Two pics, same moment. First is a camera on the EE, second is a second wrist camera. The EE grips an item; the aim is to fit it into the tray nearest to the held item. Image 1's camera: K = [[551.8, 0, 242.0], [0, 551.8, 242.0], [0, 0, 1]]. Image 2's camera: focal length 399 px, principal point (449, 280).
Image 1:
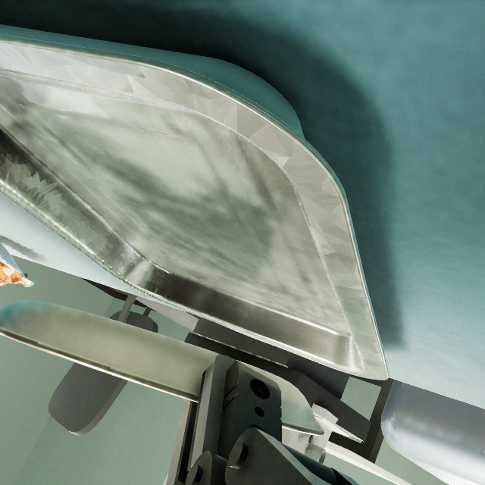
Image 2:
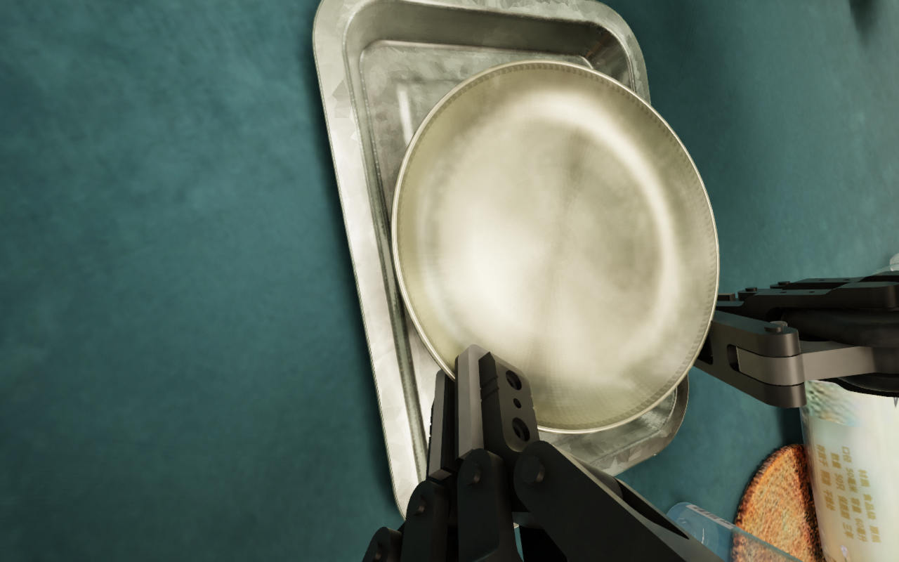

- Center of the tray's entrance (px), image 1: (167, 252)
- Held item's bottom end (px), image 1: (164, 339)
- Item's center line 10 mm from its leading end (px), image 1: (156, 363)
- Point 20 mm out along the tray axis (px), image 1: (145, 293)
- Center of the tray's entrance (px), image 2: (539, 248)
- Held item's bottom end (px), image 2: (556, 246)
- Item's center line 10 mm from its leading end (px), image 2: (571, 241)
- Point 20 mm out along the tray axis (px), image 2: (567, 244)
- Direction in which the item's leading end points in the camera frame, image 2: [-0.30, 0.11, 0.95]
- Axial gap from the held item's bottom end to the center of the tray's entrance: 34.0 mm
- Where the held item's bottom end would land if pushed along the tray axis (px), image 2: (509, 253)
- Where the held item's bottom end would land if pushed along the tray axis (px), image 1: (202, 264)
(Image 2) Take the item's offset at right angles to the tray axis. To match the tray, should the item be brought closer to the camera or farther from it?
Farther
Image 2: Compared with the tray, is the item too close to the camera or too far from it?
Too close
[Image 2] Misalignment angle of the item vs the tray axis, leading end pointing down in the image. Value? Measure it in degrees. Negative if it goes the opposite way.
5.8
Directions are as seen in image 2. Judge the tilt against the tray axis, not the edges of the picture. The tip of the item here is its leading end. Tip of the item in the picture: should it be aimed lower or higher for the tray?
higher
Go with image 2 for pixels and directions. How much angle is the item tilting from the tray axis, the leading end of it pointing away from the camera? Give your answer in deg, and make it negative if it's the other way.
5.9
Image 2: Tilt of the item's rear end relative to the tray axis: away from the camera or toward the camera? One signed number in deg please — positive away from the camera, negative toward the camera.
-5.9
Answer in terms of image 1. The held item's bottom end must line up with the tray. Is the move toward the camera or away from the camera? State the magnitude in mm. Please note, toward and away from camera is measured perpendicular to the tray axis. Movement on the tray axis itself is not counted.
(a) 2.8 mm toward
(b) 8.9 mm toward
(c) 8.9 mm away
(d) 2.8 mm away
c
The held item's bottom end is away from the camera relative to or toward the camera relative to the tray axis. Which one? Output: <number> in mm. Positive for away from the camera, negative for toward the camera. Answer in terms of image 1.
-8.9
